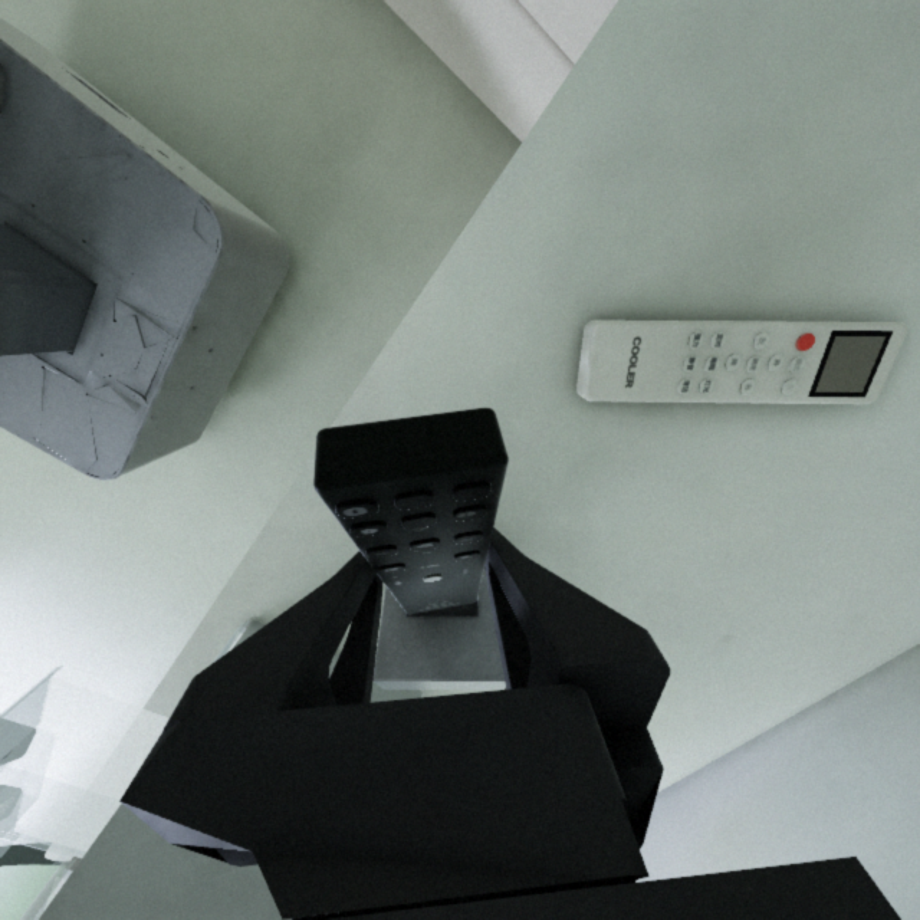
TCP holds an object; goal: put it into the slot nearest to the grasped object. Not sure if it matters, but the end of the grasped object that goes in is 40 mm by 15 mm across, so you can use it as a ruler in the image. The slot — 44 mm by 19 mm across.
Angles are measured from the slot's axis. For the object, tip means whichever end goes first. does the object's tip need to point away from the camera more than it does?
no
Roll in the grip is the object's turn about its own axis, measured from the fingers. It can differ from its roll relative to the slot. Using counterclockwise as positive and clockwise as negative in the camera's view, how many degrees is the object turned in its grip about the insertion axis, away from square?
+5°
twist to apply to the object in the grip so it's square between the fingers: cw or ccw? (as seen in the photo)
cw
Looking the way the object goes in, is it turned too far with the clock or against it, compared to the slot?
Against it
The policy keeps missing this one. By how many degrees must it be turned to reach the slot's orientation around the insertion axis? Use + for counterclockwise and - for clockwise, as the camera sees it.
-10°
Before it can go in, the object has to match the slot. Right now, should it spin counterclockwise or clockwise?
clockwise
